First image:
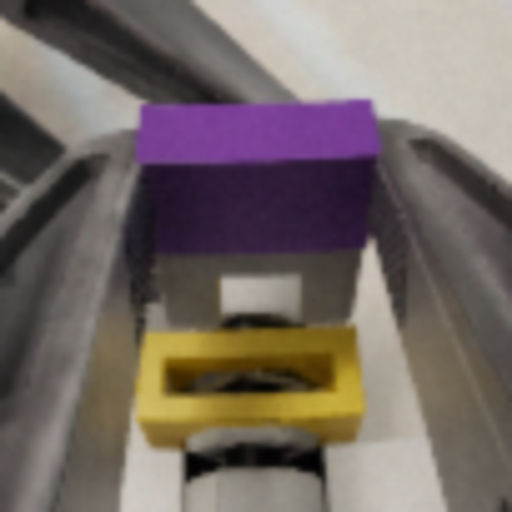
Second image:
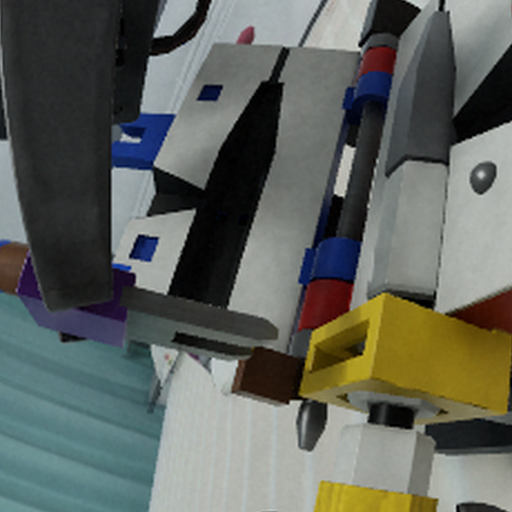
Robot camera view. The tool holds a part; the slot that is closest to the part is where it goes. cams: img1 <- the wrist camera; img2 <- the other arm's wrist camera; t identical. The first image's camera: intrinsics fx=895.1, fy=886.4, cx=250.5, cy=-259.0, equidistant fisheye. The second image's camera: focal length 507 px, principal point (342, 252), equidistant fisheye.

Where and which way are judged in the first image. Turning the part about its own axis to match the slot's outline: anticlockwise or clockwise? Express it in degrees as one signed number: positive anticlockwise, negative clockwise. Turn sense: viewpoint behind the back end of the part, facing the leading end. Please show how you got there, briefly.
Across its leading end, its midline runs from (174, 324) to (344, 319)
Matched to the slot, that would run from (174, 324) to (344, 318)
So it's rolled about 0°
So: 0
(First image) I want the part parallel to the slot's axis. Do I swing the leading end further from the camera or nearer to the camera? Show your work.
If it were straight, the part would be seen about 22° from end-on
It's seen about 28° from end-on
Its back end leans 28 - 22 = 6° further from the camera, so its leading end points nearer to the camera
So: further
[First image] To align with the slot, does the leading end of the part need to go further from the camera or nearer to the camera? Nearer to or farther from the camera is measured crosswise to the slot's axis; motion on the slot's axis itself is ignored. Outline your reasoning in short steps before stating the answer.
The first image: leading end at (259, 323), slot at (249, 376)
The second image: leading end at (261, 345), slot at (336, 348)
Let g be the gap along the axis, d the offset away from the first image's camera, and s the offset to the right in the first image
s ≈ 1.8 mm
In the first image it looks 7.5 mm out along the axis: 0.32 g + 0.95 d - 0.02 s = 7.5
In the second image it looks 13.1 mm out along the axis: 0.93 g - 0.11 d + 0.34 s = 13.1
Solving: g = 13.8 mm, d = 3.3 mm
So: nearer
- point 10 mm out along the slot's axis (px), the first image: (247, 354)
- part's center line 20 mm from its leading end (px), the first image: (258, 248)
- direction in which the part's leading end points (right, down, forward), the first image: [0.01, 0.91, 0.42]
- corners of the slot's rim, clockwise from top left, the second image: (314, 344), (369, 318), (363, 353), (308, 373)
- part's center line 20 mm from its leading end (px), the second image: (154, 321)
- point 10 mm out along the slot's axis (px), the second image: (287, 333)
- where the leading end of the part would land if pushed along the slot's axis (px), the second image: (329, 366)
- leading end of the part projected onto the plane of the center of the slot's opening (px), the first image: (260, 355)
